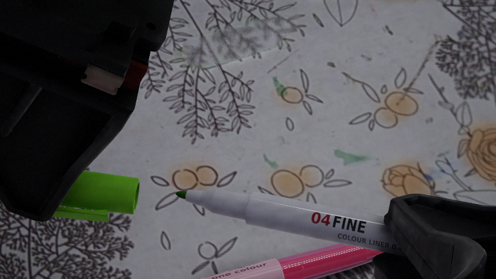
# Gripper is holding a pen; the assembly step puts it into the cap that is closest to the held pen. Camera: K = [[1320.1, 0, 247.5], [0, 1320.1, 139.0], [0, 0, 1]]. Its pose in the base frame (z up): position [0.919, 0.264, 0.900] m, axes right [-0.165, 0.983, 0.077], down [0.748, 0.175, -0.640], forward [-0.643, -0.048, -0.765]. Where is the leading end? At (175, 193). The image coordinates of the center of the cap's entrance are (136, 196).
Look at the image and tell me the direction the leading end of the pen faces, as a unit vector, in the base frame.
[-0.12, -0.99, -0.13]
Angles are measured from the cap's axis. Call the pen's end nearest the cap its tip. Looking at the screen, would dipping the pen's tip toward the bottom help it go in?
Yes
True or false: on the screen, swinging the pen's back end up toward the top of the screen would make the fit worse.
False
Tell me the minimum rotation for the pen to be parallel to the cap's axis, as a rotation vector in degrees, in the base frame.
[-7, 0, 10]
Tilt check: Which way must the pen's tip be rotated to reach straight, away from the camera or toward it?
The tip must be rotated 12.1° toward the camera.
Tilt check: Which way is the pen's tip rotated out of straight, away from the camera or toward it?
The tip is rotated 12.1° away from the camera.
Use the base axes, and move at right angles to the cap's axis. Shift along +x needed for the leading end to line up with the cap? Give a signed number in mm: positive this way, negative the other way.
5.2
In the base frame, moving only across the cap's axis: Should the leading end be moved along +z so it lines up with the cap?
Yes
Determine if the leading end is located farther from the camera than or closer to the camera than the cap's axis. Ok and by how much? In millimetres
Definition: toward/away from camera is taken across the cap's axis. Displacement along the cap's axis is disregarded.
Hard to tell from this view: somewhere between 2.0 mm closer and 13.0 mm farther. A closer look or another angle would help.
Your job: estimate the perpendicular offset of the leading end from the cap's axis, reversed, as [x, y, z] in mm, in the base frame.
[5.2, 0.3, 2.8]
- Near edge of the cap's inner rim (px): (135, 196)
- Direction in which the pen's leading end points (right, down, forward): [-0.96, -0.18, 0.22]
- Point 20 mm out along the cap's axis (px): (202, 205)
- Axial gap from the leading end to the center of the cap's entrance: 11.4 mm
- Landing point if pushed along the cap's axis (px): (138, 188)
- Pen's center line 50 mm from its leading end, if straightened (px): (338, 214)
